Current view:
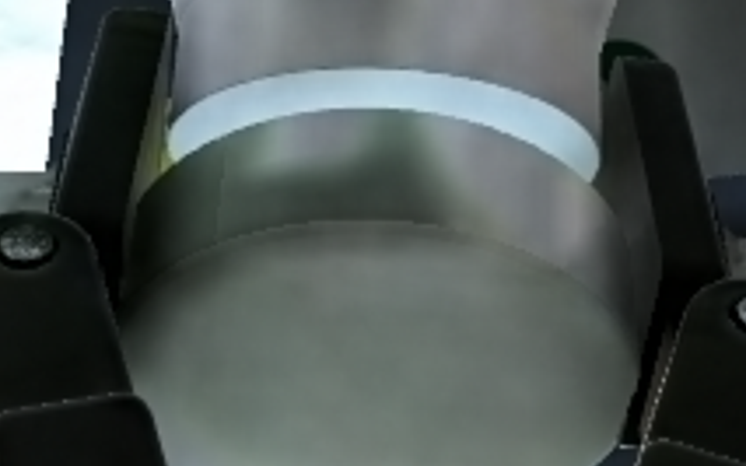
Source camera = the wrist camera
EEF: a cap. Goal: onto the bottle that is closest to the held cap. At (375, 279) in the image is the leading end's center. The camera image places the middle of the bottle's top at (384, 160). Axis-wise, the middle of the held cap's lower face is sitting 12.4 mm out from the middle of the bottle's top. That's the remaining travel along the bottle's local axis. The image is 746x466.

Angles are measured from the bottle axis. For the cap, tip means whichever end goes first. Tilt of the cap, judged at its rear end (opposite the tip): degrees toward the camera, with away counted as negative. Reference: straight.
19°

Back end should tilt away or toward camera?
away

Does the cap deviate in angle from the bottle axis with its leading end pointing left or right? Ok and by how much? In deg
0°

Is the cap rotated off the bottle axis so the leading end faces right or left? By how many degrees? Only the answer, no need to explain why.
0°

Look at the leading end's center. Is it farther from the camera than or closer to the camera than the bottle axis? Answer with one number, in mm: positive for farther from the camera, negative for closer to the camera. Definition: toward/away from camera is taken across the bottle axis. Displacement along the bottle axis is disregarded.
0

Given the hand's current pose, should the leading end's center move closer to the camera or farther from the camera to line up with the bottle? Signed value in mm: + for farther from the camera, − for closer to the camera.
0

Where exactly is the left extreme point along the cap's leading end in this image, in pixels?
(120, 269)

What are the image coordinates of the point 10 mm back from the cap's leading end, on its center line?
(372, 366)

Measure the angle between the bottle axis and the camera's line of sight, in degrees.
68°

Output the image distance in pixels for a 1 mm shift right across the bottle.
9.9

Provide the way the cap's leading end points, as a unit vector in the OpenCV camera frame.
[0.01, -0.67, 0.74]

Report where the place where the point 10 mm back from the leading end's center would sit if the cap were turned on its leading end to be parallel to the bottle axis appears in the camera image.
(370, 381)

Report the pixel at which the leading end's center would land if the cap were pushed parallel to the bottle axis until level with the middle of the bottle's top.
(381, 160)

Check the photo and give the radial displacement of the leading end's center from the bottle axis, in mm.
0 mm
